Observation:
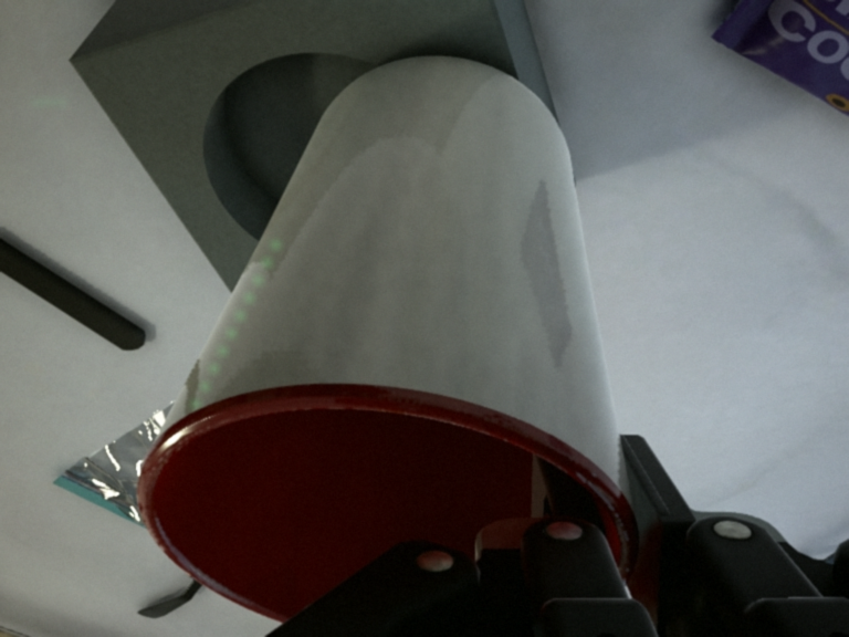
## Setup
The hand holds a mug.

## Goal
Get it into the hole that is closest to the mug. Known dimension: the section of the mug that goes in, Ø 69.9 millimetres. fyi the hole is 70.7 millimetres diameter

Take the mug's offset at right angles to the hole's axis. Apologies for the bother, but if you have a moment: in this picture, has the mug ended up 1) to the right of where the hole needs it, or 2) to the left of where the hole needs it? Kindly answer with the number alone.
1
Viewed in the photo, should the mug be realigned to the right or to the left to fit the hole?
Left
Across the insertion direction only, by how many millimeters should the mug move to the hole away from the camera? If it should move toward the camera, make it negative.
+11.3 mm
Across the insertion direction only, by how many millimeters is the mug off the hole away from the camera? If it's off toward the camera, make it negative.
-11.3 mm
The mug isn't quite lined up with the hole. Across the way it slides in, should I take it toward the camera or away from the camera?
away
